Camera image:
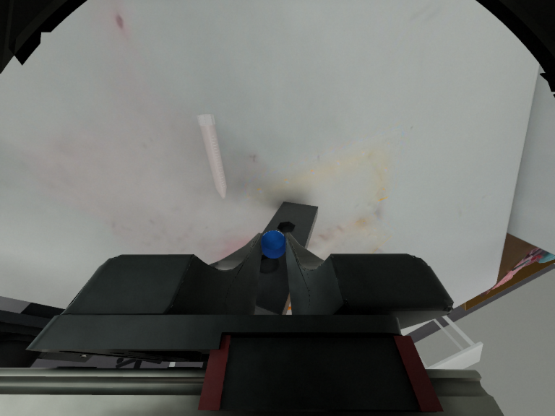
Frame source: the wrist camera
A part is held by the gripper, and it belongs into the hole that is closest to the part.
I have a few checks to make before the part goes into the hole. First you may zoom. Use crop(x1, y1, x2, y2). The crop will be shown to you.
crop(230, 210, 330, 310)
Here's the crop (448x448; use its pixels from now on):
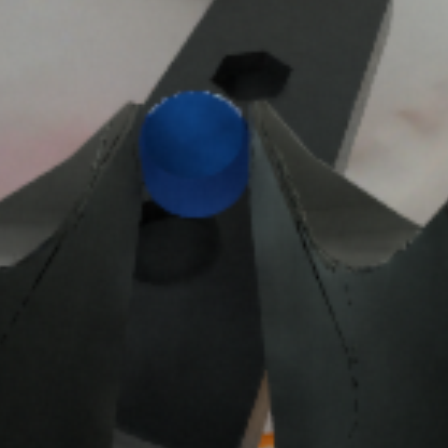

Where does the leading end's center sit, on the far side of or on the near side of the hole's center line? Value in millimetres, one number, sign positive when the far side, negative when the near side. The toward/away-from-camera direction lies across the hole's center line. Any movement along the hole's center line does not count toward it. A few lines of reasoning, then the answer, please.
Leading end at (196, 166), hole at (166, 237)
Gap along the axis ≈ 24.3 mm
Pushed straight in, it lands at (203, 247)
Its miss has a component of 14.7 px to the near side
Scale that way ≈ 3.75 px/mm
Offset = 14.7 / 3.75 = 3.9 mm
Answer: -3.9

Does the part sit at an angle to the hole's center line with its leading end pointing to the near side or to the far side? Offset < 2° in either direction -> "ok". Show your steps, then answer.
Leading end at (196, 166)
10 mm back along its center line: (194, 140)
If it were straight, that would be at (192, 129)
The difference has a component of 9.7 px to the near side
At about 3.67 px/mm, that's 9.7 / 3.67 = 2.6 mm
Its rear end leans asin(2.6 / 10) = 15° that way, so its leading end points to the far side
Answer: far side
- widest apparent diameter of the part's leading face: 107 px
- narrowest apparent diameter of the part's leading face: 96 px
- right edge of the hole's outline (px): (219, 230)
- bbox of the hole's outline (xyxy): [112, 196, 219, 284]
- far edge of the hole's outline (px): (162, 196)
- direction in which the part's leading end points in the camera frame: [0.03, 0.67, 0.74]
